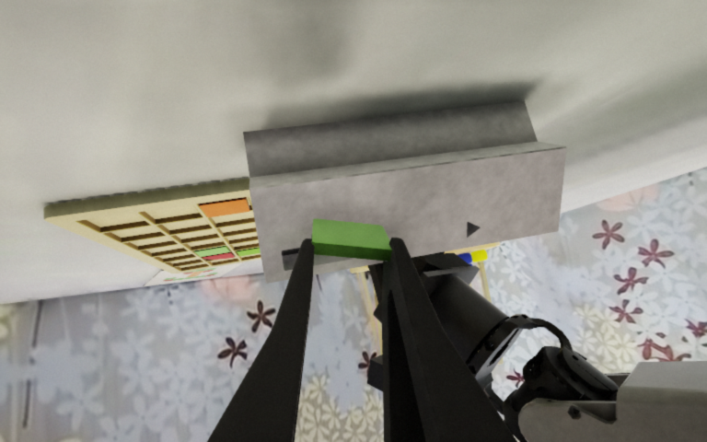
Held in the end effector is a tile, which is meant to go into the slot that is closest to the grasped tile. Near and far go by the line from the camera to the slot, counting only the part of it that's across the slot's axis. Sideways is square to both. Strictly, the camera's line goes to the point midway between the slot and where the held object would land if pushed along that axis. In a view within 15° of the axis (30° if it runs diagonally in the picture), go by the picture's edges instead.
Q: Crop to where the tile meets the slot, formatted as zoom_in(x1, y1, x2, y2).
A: zoom_in(210, 150, 400, 340)
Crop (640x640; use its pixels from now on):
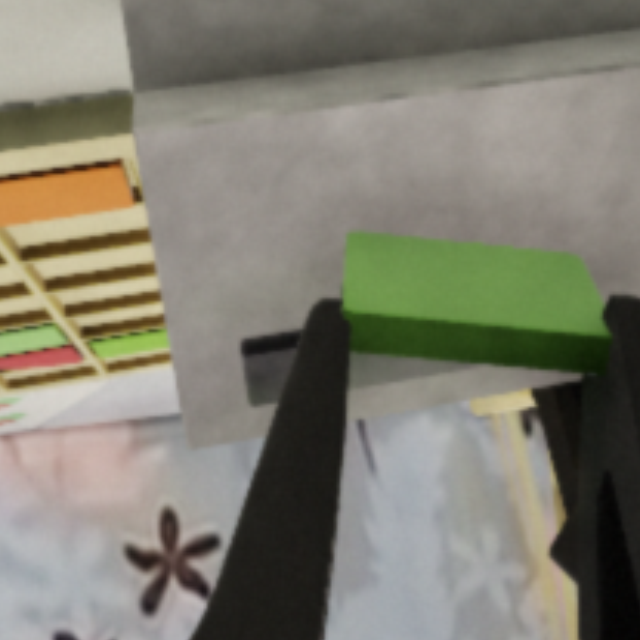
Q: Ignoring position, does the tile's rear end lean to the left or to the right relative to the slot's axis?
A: left
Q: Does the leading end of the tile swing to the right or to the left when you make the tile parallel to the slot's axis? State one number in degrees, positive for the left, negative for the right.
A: 7
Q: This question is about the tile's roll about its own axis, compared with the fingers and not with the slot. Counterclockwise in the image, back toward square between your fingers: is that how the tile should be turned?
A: Yes
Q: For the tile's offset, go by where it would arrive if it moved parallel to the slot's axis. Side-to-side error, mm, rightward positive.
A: 14 mm
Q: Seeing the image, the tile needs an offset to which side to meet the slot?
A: The left
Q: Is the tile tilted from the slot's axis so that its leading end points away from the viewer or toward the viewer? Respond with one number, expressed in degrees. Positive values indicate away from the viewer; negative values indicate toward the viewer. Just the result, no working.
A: 5
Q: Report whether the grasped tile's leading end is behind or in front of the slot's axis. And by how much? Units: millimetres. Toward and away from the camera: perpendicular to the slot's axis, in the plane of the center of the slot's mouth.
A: in front, 10 mm
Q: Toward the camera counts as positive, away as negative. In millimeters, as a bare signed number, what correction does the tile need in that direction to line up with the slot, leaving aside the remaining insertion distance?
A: -10
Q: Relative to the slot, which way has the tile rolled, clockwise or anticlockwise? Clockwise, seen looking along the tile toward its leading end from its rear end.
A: clockwise
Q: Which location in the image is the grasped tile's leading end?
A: x=462, y=258
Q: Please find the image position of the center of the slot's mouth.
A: x=371, y=352
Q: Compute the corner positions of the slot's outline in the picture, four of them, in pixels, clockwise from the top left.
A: x=238, y=340, x=492, y=298, x=497, y=364, x=249, y=407
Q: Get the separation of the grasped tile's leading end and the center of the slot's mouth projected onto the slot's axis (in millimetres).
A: 11 mm
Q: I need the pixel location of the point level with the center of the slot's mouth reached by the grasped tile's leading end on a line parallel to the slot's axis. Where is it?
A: x=441, y=227
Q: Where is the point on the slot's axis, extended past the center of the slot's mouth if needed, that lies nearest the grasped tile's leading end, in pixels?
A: x=387, y=392
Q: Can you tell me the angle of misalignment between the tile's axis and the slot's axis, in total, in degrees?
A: 9°
